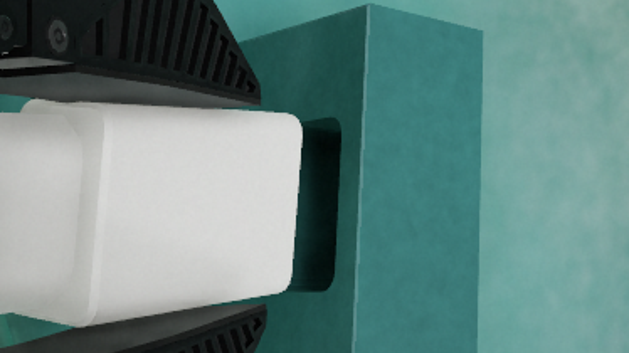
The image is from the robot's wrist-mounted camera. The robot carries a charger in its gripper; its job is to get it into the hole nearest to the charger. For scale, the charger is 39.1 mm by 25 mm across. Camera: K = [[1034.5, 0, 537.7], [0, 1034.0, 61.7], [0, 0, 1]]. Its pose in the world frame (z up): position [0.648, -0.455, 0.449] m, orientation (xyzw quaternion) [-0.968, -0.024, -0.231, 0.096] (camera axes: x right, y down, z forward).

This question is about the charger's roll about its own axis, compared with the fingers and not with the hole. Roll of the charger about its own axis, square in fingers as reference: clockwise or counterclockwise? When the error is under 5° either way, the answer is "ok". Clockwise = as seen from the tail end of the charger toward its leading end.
clockwise
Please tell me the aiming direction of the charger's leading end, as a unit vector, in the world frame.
[0.81, 0.10, -0.59]
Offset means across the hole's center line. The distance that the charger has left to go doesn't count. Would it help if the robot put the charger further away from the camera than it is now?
Yes
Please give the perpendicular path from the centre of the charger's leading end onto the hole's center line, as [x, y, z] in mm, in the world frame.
[-3.6, 0.5, -10.3]
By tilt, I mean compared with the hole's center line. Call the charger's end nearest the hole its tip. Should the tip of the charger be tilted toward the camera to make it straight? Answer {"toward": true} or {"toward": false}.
{"toward": true}
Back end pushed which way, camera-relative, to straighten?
Away from the camera.
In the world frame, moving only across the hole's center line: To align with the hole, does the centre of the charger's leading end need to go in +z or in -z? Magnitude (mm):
10.3 mm -z
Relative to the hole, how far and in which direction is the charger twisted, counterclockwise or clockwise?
It's twisted 8° clockwise.
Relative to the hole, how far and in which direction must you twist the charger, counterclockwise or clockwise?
Twist it 8° counterclockwise.
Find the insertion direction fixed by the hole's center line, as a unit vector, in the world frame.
[0.94, -0.02, -0.33]
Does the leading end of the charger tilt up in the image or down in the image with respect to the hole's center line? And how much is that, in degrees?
5° up
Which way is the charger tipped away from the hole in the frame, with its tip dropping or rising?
rising
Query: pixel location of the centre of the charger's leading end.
(256, 199)
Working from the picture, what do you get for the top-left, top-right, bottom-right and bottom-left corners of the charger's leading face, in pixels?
(221, 108), (307, 114), (293, 295), (207, 280)
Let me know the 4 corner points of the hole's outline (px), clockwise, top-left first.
(279, 126), (342, 114), (333, 292), (269, 291)
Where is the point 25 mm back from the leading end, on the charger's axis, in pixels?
(169, 203)
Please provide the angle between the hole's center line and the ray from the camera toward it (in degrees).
57
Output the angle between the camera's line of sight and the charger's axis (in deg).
42
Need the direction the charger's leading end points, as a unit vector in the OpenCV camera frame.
[0.45, 0.08, 0.89]
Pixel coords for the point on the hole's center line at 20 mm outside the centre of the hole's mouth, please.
(230, 199)
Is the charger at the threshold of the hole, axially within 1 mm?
no
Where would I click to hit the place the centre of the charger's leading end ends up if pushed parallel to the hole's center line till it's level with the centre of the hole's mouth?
(331, 204)
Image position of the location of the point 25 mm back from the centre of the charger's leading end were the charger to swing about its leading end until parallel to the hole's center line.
(148, 191)
